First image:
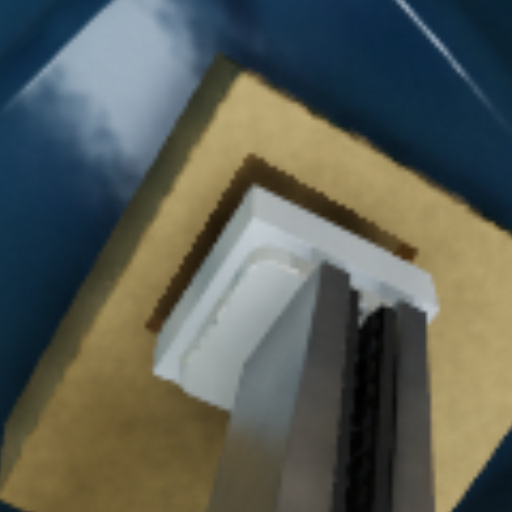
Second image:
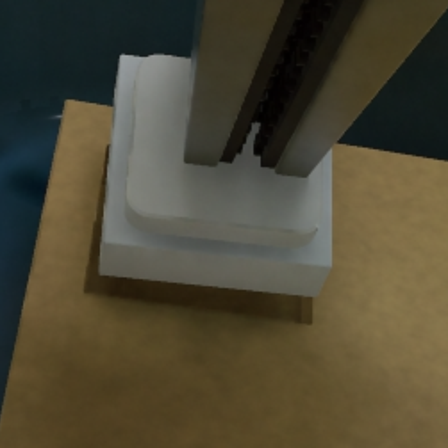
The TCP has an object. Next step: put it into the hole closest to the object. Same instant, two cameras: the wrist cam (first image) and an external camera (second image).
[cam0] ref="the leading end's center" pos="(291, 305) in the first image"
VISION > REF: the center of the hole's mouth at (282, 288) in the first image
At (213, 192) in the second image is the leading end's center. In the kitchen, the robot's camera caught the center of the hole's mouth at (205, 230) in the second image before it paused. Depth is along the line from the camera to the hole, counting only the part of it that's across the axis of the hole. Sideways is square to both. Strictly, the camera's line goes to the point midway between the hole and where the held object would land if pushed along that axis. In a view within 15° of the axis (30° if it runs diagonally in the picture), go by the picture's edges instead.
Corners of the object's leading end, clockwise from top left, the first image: (253, 183), (431, 273), (325, 410), (156, 335)
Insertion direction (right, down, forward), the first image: [-0.15, -0.33, 0.93]
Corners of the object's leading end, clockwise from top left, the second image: (114, 91), (318, 117), (317, 298), (97, 275)
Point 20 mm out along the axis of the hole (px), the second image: (226, 127)
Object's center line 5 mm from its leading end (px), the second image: (219, 174)
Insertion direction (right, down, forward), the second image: [-0.21, 0.69, 0.70]
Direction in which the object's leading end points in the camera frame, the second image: [-0.21, 0.44, 0.87]
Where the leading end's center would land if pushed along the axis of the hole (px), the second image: (205, 230)
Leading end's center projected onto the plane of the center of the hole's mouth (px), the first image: (283, 289)
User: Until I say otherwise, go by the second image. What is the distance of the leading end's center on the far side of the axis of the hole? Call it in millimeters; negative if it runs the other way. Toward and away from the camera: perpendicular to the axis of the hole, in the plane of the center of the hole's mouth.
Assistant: 0.0
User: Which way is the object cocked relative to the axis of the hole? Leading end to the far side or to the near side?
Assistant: Far side
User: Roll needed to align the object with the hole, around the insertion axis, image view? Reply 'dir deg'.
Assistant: cw 3
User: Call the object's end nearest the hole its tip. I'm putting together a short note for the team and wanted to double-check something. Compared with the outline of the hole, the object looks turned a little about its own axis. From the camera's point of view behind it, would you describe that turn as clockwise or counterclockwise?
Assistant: Counterclockwise
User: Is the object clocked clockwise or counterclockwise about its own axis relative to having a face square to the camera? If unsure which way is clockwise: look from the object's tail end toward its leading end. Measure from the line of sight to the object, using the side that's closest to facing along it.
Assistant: Counterclockwise
